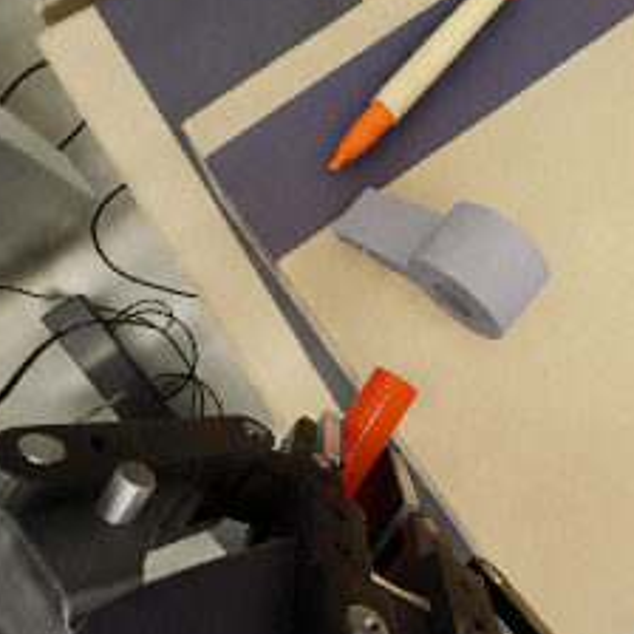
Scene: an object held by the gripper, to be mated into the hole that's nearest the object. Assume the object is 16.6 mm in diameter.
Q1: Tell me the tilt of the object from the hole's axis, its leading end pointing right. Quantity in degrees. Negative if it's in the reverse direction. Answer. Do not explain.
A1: -9
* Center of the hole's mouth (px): (452, 300)
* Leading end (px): (397, 378)
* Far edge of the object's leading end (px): (395, 380)
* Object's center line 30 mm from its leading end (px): (349, 455)
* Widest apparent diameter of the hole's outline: 53 px
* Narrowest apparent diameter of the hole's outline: 14 px
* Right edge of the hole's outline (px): (472, 317)
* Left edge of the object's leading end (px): (376, 365)
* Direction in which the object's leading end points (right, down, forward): [0.53, -0.84, 0.09]
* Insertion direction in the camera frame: [0.65, -0.76, 0.04]
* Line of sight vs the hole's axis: 75°
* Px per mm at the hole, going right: 2.9
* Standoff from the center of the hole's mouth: 32.8 mm
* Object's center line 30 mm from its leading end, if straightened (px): (339, 446)
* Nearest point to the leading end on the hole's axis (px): (390, 373)
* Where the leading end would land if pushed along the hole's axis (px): (460, 305)
